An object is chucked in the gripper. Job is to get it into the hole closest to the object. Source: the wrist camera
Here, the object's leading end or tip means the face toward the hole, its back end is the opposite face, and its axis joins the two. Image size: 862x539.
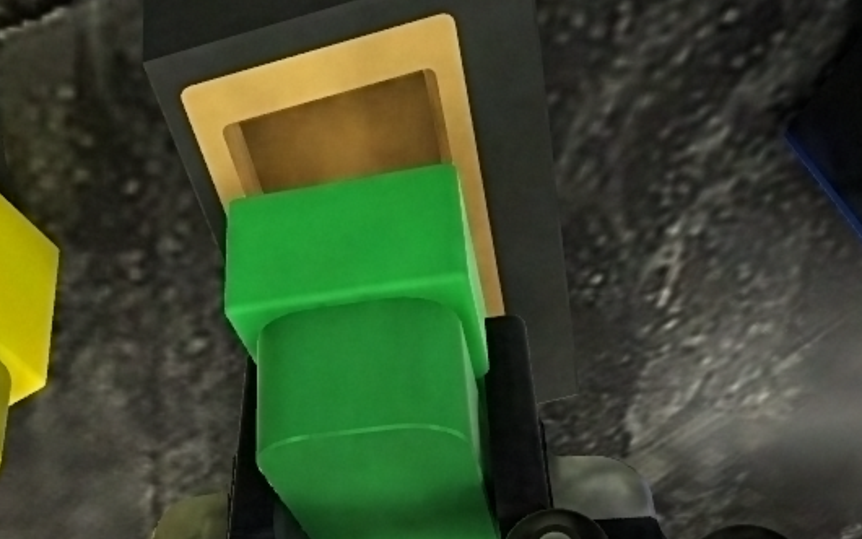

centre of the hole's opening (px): (370, 258)
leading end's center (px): (381, 302)
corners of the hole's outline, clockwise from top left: (220, 126), (434, 66), (491, 364), (321, 405)
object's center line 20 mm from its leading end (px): (387, 417)
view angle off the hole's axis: 40°
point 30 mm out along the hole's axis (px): (400, 390)
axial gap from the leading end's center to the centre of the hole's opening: 11.1 mm
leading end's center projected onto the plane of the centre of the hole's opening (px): (370, 257)
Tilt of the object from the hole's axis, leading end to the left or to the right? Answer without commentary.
right
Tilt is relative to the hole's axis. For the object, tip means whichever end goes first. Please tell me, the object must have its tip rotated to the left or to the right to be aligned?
To the left.
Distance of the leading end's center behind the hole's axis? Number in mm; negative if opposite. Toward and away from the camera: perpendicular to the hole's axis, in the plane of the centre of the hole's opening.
-0.2
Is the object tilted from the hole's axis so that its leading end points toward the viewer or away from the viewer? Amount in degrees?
toward, 15°
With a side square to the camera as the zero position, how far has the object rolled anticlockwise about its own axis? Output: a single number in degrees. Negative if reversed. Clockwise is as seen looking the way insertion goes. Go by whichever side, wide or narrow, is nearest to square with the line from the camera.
9
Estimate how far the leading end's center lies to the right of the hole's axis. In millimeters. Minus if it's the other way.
0.1
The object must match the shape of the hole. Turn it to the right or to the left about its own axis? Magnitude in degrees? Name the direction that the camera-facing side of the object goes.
right, 1°
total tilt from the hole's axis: 17°
